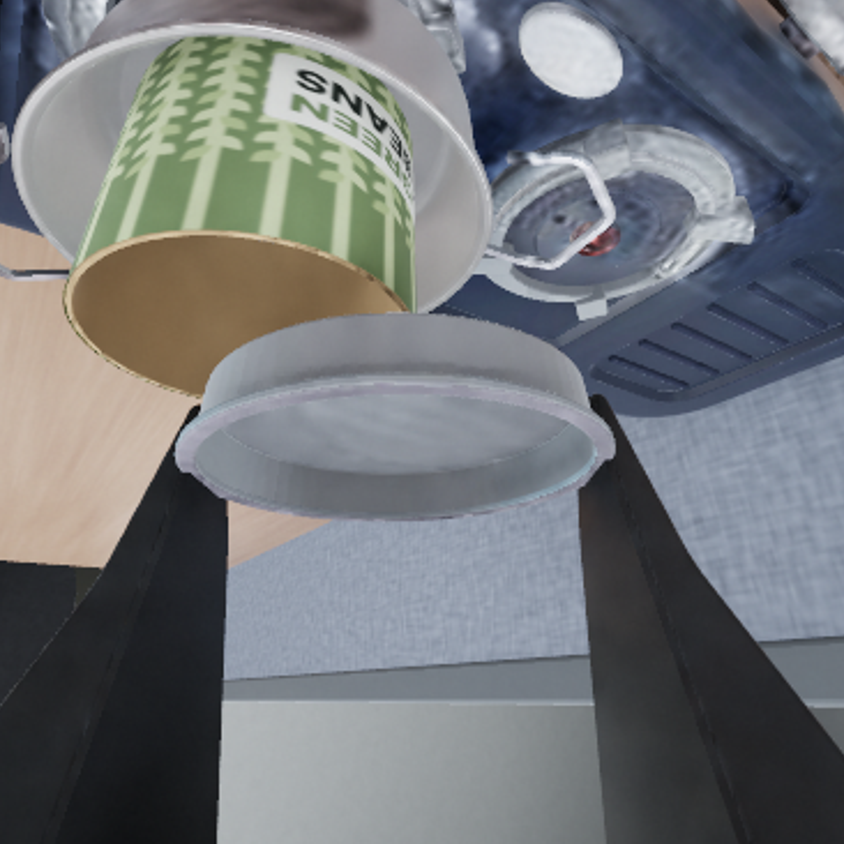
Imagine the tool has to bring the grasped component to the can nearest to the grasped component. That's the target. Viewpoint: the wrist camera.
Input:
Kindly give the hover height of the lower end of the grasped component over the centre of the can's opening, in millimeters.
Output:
18.2 mm
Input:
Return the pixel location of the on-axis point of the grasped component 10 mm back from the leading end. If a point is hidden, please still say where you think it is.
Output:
(398, 468)
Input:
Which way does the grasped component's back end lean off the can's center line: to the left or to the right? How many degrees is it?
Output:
Right, 1 degree
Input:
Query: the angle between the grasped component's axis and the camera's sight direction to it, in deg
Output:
67 degrees
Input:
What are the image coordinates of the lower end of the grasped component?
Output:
(398, 407)
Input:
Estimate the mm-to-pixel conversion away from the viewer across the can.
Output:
2.6
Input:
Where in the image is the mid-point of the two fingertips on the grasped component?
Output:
(407, 419)
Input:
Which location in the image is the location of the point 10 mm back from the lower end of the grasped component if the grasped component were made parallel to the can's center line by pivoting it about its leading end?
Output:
(397, 468)
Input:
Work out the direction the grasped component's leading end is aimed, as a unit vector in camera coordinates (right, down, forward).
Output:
[-0.03, -0.85, 0.52]
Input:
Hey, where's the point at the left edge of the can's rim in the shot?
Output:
(78, 325)
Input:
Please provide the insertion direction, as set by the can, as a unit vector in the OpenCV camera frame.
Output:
[-0.02, -0.85, 0.53]
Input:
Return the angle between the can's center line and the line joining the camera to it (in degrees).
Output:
61 degrees
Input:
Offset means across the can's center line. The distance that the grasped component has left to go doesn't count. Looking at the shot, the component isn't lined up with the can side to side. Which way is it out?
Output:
Right
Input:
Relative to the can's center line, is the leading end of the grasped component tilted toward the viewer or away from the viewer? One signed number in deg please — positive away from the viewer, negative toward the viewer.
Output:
-1
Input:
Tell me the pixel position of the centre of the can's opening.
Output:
(251, 339)
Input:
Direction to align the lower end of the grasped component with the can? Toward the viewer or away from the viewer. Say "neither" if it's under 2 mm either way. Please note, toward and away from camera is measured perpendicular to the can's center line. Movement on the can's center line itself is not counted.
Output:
Away
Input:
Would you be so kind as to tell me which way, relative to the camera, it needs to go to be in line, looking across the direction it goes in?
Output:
Away from the camera
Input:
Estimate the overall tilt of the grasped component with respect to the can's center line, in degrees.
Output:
1 degree
